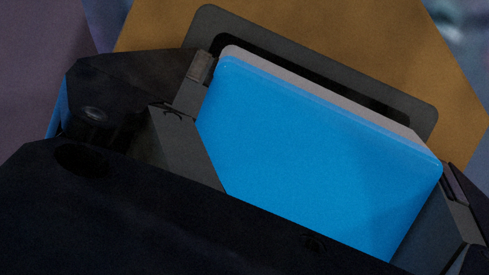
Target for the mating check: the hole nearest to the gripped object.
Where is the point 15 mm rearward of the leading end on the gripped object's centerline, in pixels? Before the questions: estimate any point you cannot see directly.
(293, 172)
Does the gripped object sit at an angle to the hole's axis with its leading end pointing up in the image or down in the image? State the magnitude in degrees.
1 degree up
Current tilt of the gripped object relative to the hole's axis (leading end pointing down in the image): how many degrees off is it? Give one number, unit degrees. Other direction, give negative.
-1
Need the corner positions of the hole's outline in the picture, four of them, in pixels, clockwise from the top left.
(218, 28), (413, 117), (343, 253), (151, 179)
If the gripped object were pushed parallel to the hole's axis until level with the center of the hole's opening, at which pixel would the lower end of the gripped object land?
(285, 146)
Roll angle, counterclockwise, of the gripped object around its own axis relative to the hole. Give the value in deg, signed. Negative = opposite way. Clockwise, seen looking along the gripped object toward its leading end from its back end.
-1
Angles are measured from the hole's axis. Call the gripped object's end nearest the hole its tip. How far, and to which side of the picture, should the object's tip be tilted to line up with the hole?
10° to the left
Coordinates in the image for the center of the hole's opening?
(284, 147)
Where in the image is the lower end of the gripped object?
(289, 152)
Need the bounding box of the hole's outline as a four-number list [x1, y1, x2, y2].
[151, 28, 413, 253]
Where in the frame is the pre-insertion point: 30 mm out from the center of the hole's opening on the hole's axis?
(314, 185)
